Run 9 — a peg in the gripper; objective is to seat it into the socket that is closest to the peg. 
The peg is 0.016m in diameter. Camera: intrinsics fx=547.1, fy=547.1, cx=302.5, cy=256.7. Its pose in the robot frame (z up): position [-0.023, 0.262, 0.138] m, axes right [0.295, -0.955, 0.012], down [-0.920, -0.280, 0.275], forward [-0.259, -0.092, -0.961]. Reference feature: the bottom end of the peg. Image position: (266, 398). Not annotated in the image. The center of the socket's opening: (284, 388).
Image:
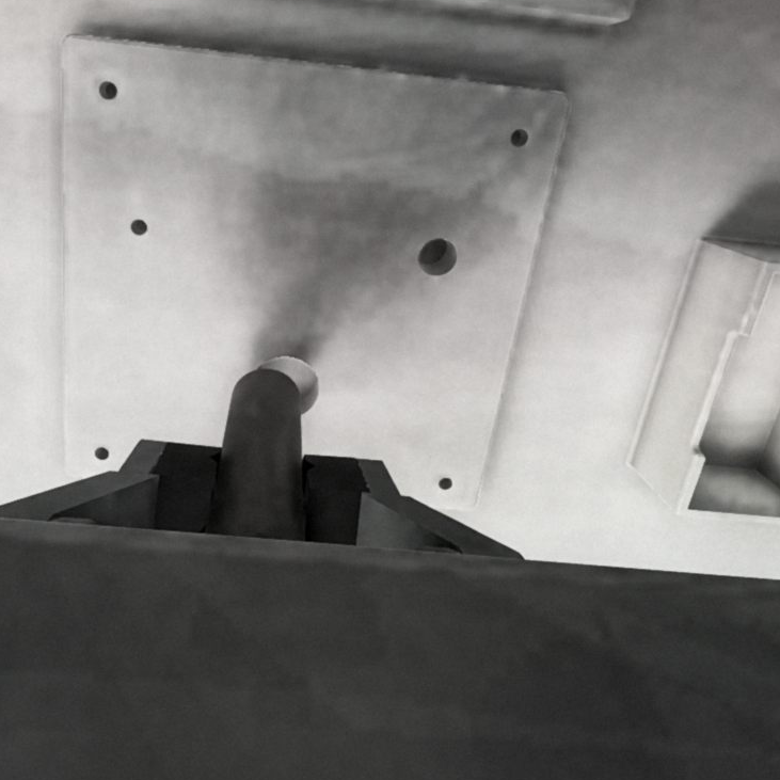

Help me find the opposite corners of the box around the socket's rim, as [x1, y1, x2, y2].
[251, 357, 319, 418]

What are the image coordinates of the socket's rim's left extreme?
(250, 386)

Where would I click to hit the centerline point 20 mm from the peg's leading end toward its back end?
(261, 453)

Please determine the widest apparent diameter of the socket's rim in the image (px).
68 px

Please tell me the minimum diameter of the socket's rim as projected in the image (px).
61 px

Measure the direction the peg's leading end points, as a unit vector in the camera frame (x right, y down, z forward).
[-0.02, -0.29, 0.96]

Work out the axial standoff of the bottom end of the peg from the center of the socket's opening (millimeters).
9.8 mm

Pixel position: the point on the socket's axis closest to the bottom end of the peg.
(284, 409)

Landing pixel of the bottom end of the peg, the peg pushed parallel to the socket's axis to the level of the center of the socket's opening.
(268, 377)

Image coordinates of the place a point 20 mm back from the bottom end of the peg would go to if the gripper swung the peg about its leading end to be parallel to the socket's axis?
(260, 451)

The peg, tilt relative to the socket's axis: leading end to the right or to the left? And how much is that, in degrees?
left, 0.6°

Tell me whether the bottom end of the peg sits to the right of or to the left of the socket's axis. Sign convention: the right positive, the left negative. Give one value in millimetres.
-4.4

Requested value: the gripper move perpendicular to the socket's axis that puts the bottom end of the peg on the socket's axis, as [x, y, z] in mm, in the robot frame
[-1.6, -4.9, 0.0]

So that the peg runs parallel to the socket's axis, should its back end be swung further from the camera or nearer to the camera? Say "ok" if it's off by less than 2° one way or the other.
ok

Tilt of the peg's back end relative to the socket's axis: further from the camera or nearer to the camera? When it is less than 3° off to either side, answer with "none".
none

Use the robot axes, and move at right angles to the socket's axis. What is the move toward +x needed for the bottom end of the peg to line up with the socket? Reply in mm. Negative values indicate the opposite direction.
-1.6

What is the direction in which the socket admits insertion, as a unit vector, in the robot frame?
[0.00, 0.00, -1.00]

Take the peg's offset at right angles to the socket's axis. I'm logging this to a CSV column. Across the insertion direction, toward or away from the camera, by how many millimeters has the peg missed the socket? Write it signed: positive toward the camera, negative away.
2.6

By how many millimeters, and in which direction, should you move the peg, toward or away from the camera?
2.6 mm away from the camera

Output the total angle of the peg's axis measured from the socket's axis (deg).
1.2°
